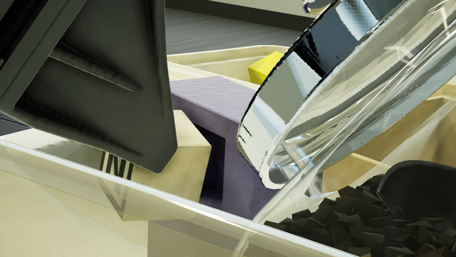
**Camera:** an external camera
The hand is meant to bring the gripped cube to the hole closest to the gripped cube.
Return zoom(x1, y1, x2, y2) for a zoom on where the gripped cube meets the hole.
zoom(80, 27, 310, 257)
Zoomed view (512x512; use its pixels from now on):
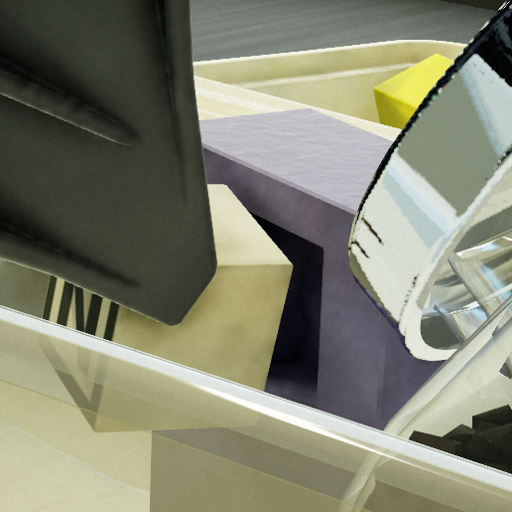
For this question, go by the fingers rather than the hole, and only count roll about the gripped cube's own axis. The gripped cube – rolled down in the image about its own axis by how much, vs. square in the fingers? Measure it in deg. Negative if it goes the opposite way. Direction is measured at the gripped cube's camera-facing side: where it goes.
+1
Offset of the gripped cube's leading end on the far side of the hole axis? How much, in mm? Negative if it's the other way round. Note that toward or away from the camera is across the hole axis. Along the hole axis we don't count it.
0
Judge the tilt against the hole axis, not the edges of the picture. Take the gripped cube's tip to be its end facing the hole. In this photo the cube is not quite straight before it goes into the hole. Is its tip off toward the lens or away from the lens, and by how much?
Toward the lens, 5°
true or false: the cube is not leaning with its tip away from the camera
true
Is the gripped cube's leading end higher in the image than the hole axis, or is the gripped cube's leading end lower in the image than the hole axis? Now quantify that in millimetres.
2 mm higher
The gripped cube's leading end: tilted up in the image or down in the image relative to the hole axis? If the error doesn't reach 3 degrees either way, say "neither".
Down
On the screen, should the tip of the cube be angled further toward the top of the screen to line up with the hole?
Yes
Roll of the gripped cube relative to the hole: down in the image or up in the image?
Down
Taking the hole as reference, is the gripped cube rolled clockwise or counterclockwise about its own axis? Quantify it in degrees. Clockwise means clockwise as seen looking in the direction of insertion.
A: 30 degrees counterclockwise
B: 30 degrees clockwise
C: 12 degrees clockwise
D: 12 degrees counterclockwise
C
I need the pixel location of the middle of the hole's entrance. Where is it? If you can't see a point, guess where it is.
(270, 312)
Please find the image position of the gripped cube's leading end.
(241, 303)
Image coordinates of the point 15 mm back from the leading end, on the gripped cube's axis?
(160, 305)
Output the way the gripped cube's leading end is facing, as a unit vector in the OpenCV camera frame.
[0.88, 0.00, 0.47]
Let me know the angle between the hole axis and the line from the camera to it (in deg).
58
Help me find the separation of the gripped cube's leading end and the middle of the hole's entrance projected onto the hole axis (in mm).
5
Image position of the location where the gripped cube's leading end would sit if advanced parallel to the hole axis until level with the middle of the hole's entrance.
(266, 299)
